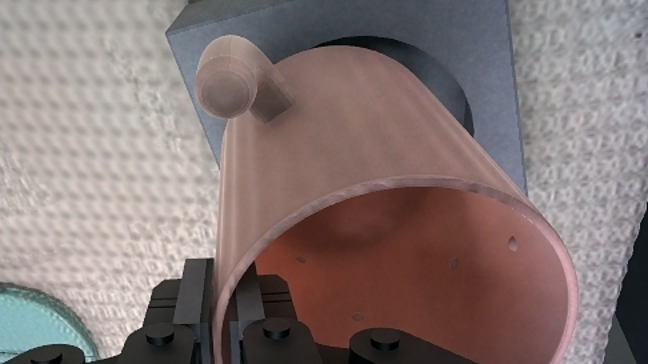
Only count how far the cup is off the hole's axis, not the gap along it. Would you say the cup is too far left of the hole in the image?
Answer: Yes

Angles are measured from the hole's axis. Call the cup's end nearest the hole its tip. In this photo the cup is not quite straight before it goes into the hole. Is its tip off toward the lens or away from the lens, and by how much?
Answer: Away from the lens, 4°

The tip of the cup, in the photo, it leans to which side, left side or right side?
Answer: left

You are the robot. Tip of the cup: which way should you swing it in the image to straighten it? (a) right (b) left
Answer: a

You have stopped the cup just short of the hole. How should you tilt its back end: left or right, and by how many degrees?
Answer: Left, 11°
